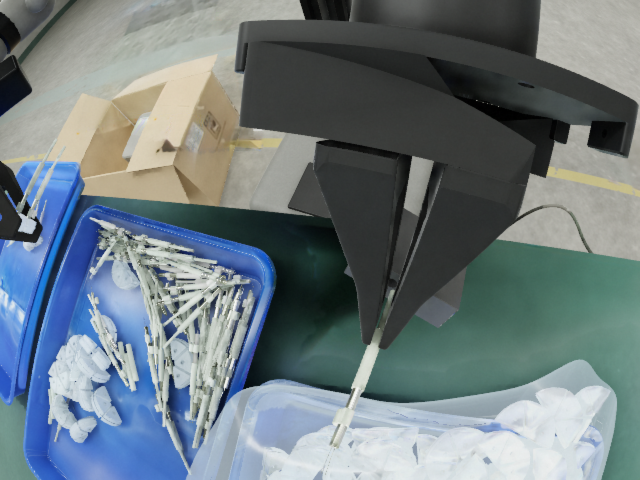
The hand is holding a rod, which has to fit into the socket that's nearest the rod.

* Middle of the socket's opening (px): (391, 283)
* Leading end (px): (393, 291)
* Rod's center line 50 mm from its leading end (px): (355, 395)
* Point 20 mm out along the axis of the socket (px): (377, 314)
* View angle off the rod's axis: 52°
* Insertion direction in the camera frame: [0.44, -0.56, 0.70]
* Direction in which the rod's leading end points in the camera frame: [0.39, -0.64, 0.66]
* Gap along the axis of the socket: 6.5 mm
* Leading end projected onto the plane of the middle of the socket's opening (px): (397, 281)
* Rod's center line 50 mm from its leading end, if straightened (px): (348, 388)
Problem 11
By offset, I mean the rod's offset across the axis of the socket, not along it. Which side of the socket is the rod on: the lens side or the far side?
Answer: the lens side
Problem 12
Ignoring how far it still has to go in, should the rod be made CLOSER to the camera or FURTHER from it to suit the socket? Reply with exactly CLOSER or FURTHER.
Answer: FURTHER
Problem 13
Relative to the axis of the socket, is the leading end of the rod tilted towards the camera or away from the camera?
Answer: Towards
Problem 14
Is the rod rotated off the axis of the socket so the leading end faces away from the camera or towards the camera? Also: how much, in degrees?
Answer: Towards, 5°
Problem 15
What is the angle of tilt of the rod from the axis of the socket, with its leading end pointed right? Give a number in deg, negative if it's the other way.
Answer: -4
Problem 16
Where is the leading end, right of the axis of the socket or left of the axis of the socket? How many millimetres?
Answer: Right, 2.1 mm
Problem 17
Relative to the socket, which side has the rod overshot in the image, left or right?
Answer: Right
